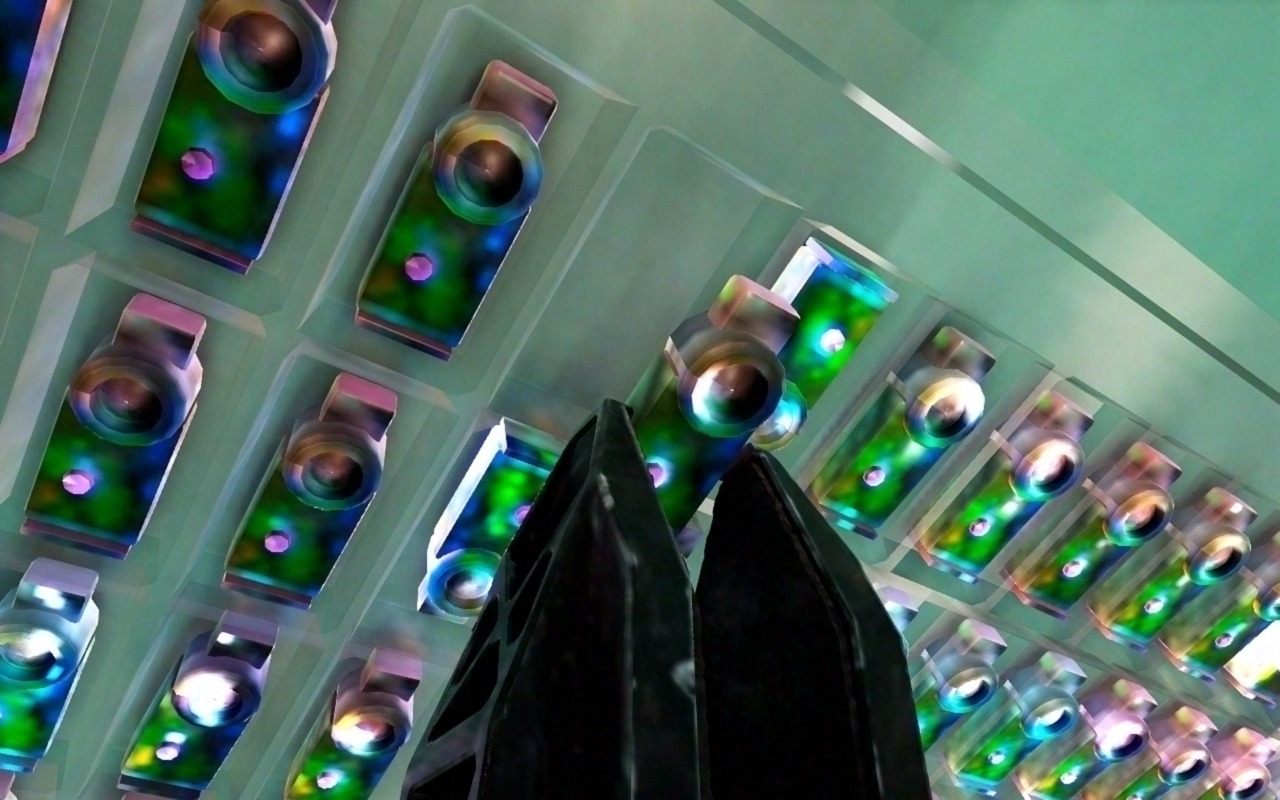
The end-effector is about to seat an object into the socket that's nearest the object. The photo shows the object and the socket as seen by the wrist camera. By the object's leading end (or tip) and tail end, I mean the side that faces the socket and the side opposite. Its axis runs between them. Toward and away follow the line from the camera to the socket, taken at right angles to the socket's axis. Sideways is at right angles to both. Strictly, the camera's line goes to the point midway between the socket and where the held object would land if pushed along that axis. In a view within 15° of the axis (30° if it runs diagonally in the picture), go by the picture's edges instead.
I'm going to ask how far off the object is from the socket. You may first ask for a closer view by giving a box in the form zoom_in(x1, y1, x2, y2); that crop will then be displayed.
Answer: zoom_in(480, 10, 1270, 800)
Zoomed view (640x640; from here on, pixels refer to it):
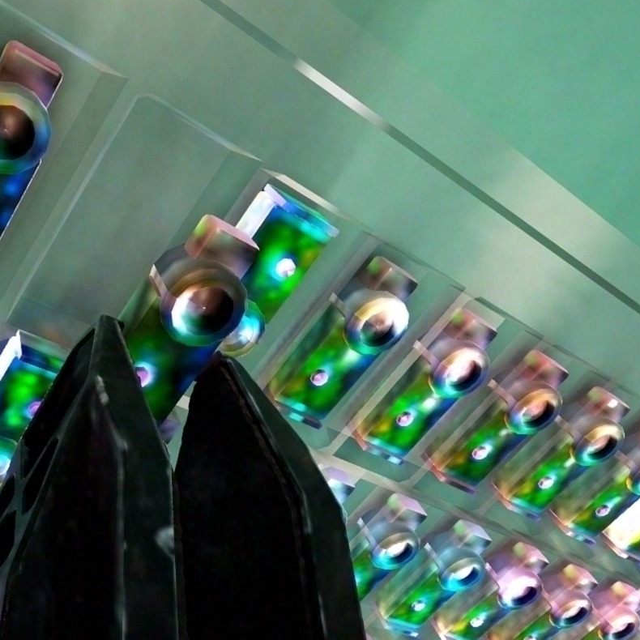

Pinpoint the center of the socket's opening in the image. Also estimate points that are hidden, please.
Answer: (131, 244)

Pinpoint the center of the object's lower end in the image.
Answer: (163, 316)

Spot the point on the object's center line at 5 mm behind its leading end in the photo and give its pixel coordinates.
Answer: (172, 334)

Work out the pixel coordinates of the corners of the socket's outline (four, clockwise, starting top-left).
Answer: (143, 87), (263, 161), (120, 369), (4, 322)

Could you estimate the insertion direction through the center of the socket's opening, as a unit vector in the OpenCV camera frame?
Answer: [-0.19, -0.50, 0.84]

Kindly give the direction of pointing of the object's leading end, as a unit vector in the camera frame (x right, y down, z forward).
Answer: [-0.20, -0.50, 0.84]

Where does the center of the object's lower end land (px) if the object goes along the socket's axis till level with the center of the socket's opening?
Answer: (148, 284)

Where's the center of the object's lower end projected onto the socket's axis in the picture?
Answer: (145, 274)

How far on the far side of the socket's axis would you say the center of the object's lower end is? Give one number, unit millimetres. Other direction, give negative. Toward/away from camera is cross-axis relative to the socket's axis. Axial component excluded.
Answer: 8

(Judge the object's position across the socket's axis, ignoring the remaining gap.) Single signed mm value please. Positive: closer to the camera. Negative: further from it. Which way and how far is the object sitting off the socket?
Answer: -8
